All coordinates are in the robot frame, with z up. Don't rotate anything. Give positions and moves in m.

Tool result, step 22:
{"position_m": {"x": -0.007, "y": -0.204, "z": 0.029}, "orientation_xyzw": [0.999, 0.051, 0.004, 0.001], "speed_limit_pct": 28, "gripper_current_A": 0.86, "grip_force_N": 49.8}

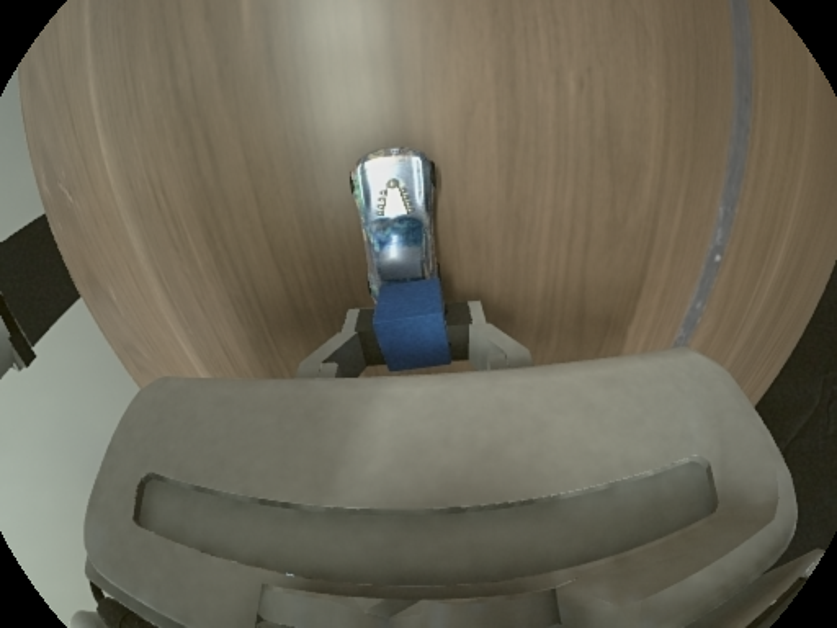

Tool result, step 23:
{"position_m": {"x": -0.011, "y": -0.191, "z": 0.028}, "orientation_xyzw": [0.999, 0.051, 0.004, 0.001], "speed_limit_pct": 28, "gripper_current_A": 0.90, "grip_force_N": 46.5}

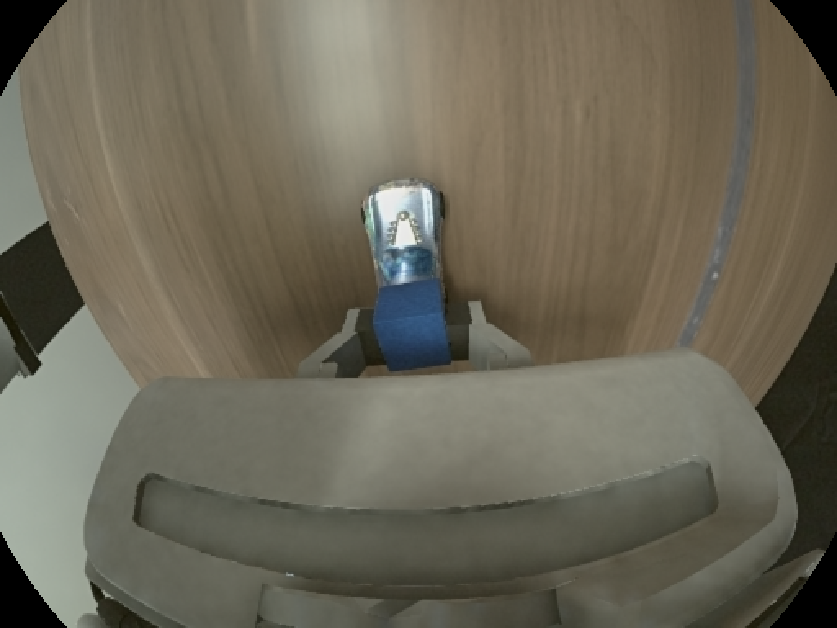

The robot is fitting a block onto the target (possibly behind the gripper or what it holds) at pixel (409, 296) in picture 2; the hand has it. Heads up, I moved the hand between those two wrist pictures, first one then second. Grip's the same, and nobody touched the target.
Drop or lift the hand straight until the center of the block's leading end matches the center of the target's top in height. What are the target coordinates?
{"x": -0.011, "y": -0.191, "z": 0.026}

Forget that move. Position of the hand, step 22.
{"x": -0.007, "y": -0.204, "z": 0.029}

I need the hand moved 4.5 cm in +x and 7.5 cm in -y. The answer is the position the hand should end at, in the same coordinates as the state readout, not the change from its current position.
{"x": 0.034, "y": -0.266, "z": 0.028}
